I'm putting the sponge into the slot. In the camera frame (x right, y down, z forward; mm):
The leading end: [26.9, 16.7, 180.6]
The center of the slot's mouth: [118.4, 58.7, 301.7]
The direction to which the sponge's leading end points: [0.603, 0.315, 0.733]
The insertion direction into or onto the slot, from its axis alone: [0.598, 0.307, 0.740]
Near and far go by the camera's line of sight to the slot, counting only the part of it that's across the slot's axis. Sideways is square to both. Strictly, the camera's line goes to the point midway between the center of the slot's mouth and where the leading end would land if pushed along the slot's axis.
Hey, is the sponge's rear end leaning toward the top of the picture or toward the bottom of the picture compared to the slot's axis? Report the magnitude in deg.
0°

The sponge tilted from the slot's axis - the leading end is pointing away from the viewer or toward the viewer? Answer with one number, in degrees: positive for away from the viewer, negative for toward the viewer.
-1

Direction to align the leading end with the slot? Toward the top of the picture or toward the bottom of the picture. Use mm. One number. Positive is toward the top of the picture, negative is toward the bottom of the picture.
4.4

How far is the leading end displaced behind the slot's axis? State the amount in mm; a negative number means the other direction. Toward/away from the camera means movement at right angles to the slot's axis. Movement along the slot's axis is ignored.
-7.0
